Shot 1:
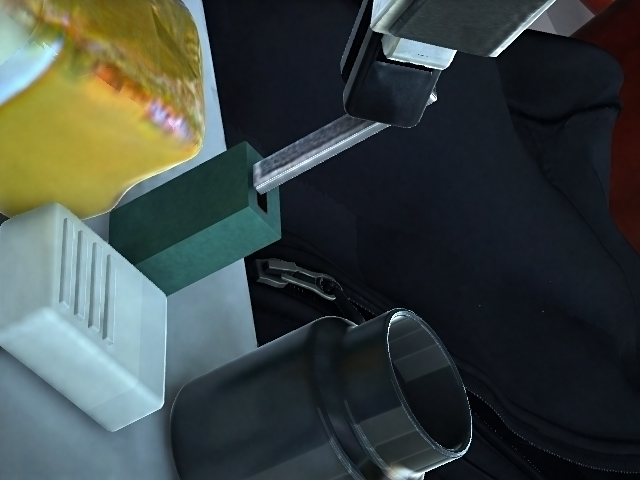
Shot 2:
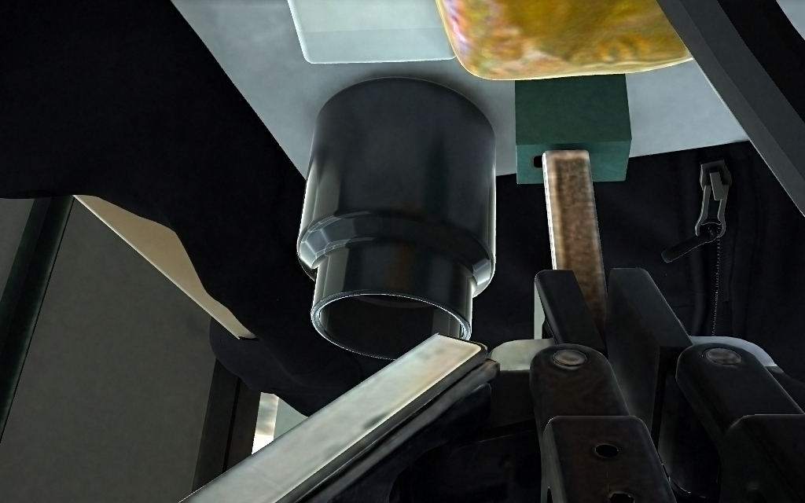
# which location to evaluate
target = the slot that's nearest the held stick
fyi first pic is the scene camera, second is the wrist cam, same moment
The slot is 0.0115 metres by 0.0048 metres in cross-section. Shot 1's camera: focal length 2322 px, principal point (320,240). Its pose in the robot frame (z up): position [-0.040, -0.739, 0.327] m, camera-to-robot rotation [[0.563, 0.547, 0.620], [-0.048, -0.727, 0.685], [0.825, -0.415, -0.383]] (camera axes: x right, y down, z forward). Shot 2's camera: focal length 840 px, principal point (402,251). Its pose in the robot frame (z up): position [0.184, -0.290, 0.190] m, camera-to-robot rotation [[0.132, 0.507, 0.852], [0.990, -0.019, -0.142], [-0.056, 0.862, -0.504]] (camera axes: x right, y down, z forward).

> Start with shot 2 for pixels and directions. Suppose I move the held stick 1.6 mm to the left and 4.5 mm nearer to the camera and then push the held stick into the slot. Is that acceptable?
No. That move goes the wrong way. Swing the held stick's rear end 3 degrees to the left, pivoting on its leading end. Turn it 4 degrees anticlockwise, as seen from its rear end. Move the held stick 1.6 mm to the left and 4.5 mm further from the camera. Then push it straight in.
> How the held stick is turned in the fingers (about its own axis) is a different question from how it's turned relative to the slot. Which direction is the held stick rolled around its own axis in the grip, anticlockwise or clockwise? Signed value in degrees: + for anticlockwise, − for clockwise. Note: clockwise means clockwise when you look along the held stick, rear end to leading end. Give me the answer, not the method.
+1
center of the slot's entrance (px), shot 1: (261,195)
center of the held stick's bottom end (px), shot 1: (255,180)
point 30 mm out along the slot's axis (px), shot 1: (350,149)
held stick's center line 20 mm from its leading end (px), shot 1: (315,148)
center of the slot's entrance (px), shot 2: (558,161)
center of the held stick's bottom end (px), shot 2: (564,153)
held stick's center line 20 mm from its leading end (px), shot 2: (573,227)
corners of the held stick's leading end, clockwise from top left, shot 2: (542,149), (588,147), (586,157), (541,158)
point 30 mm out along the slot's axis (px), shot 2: (563,270)
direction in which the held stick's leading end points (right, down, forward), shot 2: [0.00, -0.87, 0.49]
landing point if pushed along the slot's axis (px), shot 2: (564,149)
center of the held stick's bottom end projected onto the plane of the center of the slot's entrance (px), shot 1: (252,182)
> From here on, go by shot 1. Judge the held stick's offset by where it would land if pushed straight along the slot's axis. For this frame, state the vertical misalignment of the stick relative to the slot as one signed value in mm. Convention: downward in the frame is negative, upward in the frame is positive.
+4.4 mm
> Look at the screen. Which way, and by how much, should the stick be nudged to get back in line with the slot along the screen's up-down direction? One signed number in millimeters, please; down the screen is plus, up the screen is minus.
+4.4 mm
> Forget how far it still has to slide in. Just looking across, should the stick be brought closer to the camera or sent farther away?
farther away
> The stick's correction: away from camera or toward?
Away from the camera.
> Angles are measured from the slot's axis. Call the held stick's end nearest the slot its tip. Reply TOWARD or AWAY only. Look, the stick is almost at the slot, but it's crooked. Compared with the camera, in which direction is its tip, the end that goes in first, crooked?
TOWARD
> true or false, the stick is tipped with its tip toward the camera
true
